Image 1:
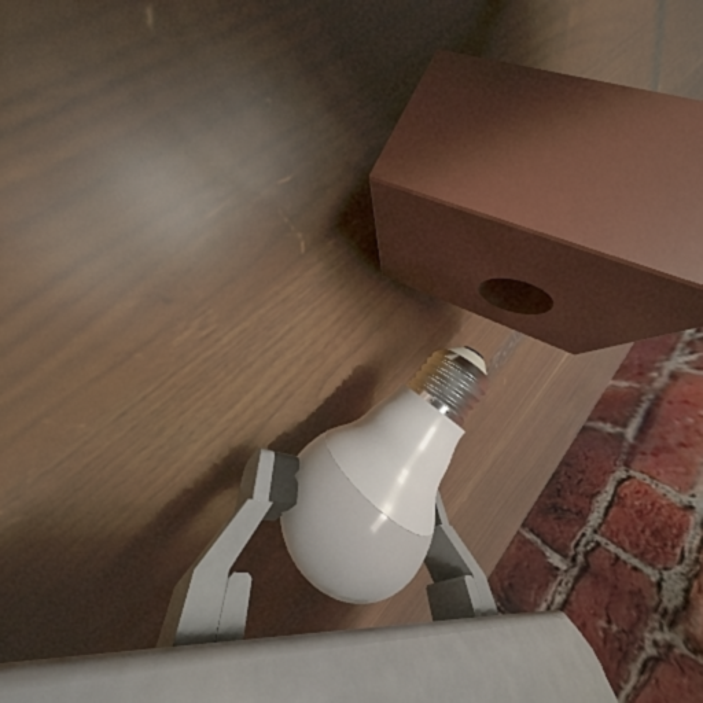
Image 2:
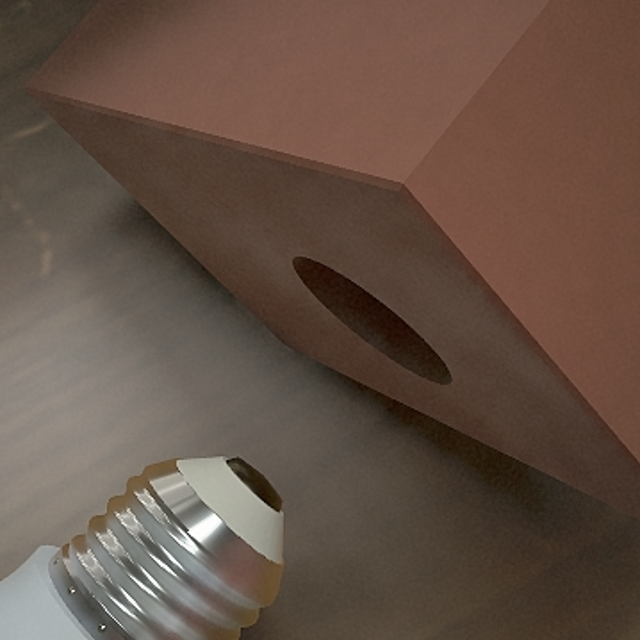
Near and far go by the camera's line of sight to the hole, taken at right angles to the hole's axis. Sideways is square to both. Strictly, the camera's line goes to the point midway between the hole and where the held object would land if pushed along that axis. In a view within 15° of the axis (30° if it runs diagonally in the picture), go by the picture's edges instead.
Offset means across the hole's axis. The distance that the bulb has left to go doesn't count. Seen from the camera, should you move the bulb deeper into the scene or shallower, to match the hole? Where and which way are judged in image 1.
Shallower
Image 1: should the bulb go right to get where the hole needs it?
yes
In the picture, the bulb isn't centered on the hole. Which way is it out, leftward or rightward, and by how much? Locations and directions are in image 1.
Leftward, 4 mm
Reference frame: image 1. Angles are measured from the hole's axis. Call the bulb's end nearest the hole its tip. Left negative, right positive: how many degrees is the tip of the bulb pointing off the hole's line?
11°
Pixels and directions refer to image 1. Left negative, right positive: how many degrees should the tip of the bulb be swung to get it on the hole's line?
-11°
